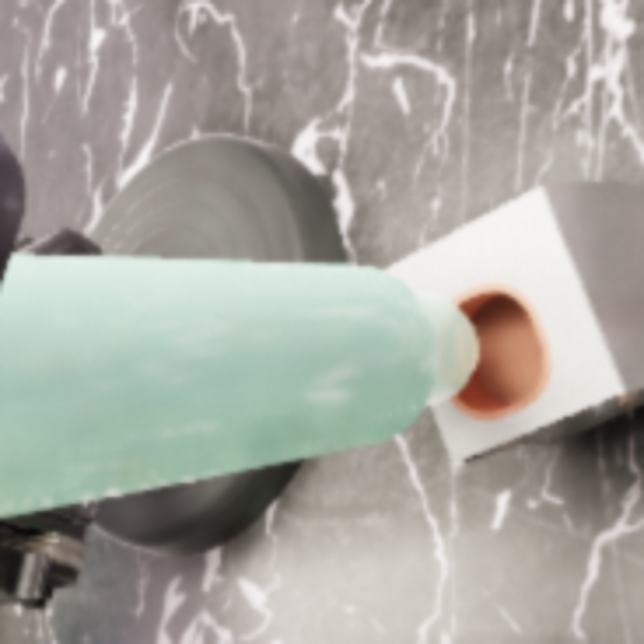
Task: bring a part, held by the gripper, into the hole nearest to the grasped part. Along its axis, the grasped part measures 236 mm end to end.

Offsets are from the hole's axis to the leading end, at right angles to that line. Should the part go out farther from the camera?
No
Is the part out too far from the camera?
Yes
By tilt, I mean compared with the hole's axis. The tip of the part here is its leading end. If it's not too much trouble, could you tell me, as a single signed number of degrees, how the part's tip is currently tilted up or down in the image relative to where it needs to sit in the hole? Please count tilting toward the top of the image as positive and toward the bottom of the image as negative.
-3°
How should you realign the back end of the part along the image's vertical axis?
Tilt it down
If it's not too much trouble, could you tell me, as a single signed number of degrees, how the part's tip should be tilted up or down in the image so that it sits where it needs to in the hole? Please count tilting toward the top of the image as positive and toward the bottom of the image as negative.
+3°
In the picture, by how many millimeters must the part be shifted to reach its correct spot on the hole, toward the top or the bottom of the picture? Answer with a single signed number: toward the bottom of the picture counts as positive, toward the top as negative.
+2.4 mm
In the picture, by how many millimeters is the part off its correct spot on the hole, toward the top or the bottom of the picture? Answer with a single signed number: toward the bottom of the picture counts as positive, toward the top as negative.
-2.4 mm
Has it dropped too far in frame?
No
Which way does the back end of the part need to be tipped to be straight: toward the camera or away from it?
The back end needs to be tipped away from the camera.
